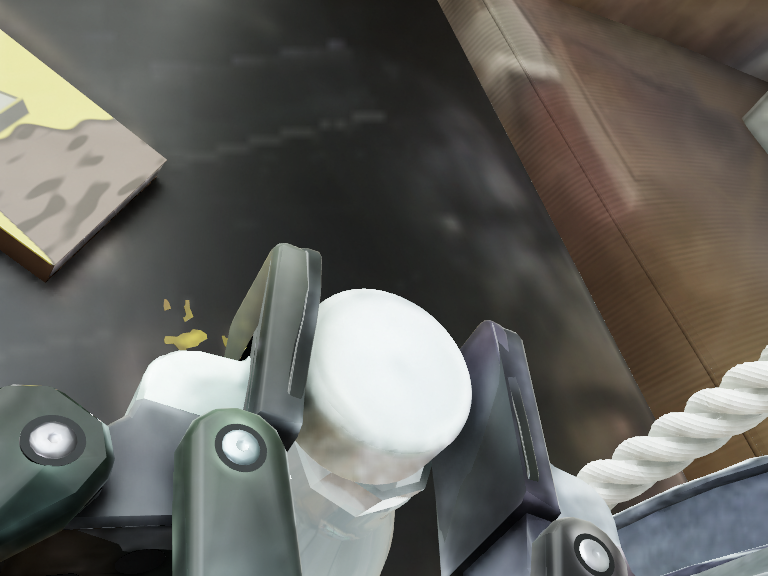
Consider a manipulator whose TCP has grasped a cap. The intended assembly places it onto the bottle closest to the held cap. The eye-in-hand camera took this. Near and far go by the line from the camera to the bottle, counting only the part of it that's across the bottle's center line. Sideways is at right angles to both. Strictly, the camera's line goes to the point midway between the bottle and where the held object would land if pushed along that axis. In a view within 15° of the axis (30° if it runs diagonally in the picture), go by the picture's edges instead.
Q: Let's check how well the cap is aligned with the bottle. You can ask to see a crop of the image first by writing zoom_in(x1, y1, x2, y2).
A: zoom_in(190, 196, 570, 576)
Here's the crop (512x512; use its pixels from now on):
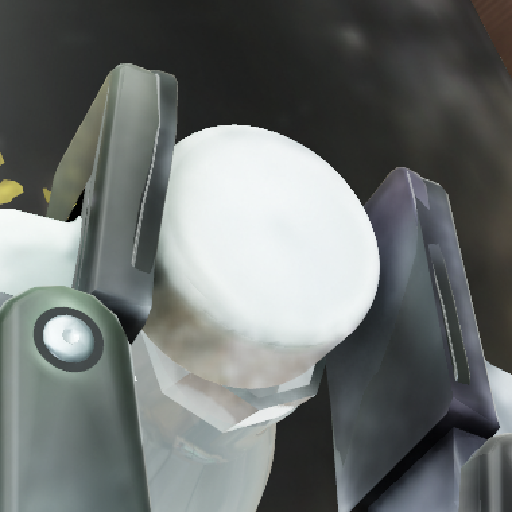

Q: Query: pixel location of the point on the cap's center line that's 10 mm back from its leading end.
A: (265, 233)

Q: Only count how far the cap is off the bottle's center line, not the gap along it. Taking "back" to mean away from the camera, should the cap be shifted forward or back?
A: back

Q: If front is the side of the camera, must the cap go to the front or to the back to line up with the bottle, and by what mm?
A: To the back, 2.9 mm.

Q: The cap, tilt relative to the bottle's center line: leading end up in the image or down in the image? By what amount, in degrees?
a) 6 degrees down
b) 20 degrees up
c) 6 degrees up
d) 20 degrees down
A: a

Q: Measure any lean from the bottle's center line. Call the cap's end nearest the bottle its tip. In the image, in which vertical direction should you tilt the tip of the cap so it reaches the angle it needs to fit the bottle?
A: Up

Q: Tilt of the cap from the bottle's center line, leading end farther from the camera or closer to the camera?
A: Farther

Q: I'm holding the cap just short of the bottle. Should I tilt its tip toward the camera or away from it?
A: Toward the camera.

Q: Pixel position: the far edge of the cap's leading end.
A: (301, 220)

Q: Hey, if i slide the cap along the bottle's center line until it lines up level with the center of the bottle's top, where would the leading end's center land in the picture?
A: (213, 287)

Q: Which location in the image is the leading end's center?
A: (229, 274)

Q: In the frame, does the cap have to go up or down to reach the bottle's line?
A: It has to go down in the frame.

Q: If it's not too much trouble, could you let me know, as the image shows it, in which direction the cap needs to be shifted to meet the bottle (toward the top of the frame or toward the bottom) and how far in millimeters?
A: Toward the bottom of the frame, 6.0 mm

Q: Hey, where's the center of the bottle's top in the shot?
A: (255, 315)

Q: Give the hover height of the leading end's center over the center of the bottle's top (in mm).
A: 3.8

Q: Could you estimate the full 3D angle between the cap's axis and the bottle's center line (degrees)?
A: 8
